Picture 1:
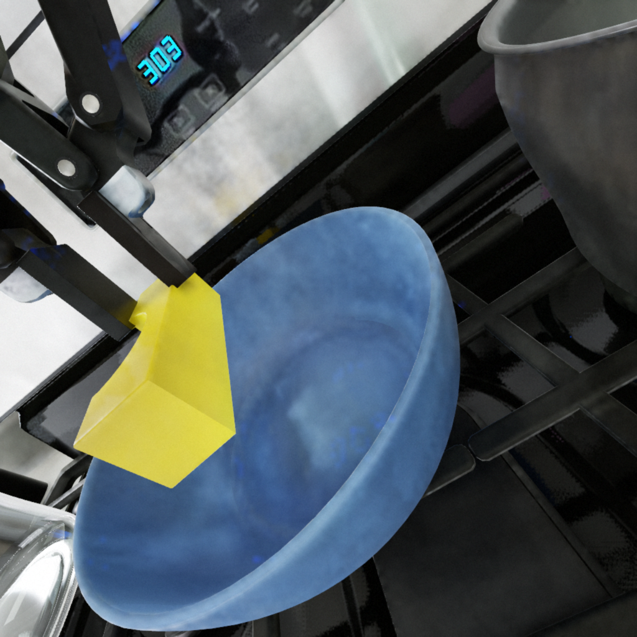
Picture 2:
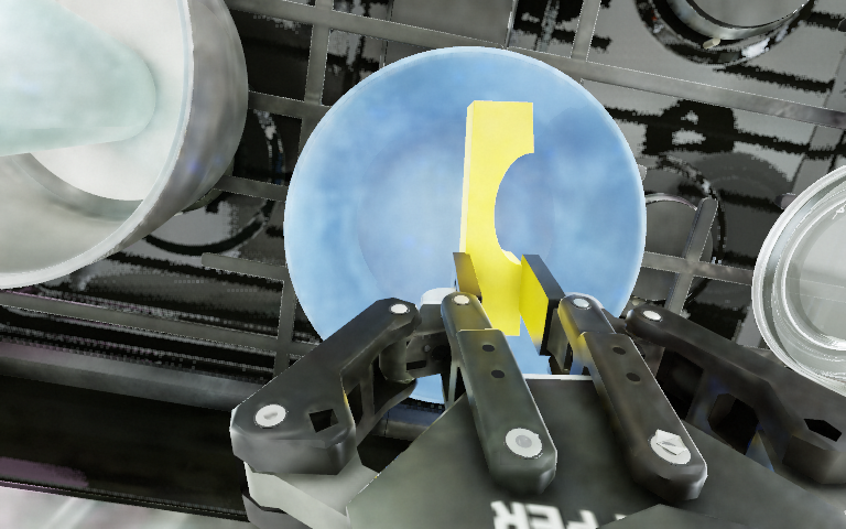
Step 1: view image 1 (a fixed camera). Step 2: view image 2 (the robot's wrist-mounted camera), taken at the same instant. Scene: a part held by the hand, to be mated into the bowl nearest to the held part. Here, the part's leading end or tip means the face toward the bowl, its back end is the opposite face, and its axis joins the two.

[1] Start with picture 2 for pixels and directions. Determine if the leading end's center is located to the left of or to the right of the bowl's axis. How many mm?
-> 9.4 mm right

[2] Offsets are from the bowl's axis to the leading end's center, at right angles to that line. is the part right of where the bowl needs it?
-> yes

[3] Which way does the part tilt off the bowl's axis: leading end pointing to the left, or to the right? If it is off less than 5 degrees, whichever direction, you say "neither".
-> neither

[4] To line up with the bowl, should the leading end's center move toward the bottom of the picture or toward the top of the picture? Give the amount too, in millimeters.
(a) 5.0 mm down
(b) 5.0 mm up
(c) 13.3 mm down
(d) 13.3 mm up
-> c

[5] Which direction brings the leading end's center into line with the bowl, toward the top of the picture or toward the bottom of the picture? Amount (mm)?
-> 13.3 mm down
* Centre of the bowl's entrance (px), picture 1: [235, 343]
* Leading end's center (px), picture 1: [202, 362]
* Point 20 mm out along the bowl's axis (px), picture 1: [197, 312]
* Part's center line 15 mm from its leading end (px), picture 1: [167, 338]
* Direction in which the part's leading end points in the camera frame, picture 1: [0.58, 0.62, 0.53]
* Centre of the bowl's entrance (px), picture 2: [464, 243]
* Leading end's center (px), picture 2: [488, 217]
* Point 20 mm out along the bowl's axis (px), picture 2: [468, 252]
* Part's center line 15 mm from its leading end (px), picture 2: [493, 221]
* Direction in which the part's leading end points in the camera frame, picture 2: [0.00, -0.24, 0.97]
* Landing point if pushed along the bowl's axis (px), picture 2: [485, 214]
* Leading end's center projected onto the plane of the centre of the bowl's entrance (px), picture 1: [220, 375]

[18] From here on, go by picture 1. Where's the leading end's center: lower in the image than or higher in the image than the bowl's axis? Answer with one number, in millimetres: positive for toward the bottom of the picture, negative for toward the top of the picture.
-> +13.3

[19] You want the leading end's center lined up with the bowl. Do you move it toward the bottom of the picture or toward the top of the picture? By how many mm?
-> 13.3 mm up
